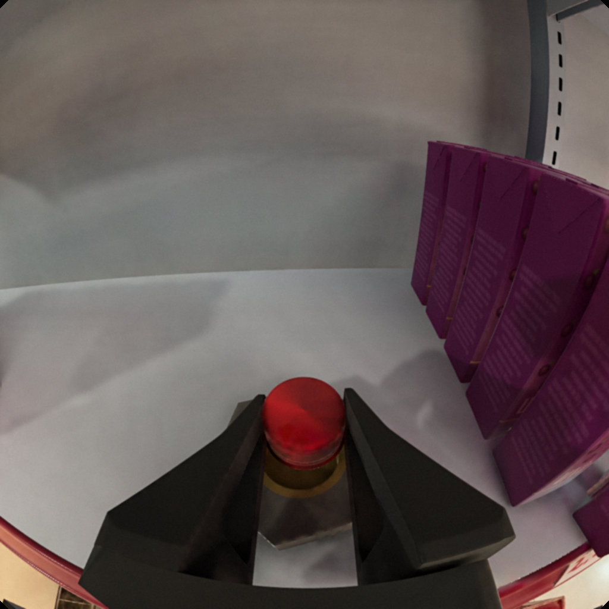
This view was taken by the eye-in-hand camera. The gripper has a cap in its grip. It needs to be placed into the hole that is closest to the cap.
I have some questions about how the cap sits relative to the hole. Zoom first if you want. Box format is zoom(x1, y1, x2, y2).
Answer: zoom(240, 370, 390, 520)
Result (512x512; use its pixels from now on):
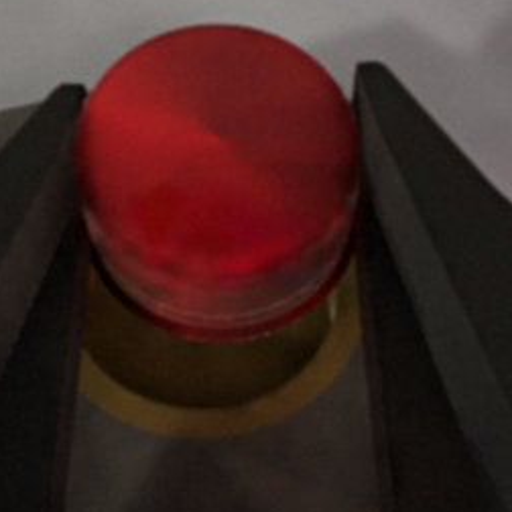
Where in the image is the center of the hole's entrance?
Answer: (202, 287)
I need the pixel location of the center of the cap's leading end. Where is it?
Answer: (221, 213)
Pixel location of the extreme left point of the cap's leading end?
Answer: (83, 221)
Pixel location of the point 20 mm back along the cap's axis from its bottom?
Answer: (217, 143)
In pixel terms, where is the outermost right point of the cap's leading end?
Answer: (358, 200)
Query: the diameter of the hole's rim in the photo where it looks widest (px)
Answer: 268 px
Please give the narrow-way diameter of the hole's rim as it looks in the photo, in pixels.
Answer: 229 px
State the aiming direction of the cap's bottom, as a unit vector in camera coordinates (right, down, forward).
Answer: [0.02, 0.73, 0.69]
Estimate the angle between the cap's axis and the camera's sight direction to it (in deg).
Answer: 22 degrees
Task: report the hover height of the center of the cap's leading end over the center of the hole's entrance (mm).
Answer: 20.0 mm
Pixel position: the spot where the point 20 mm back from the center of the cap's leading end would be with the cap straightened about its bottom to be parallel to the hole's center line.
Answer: (215, 117)
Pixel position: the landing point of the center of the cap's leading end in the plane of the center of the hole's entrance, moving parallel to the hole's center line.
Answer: (225, 286)
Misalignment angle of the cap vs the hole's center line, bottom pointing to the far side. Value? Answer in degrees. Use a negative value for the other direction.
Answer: 9
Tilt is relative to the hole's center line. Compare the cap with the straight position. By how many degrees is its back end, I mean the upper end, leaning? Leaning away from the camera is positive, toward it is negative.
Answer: -9°
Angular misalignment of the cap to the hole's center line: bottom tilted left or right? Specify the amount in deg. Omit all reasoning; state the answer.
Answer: 0 degrees
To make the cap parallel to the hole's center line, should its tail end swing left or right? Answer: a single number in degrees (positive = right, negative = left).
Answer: 0
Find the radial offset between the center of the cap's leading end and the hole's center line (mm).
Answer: 3.1 mm
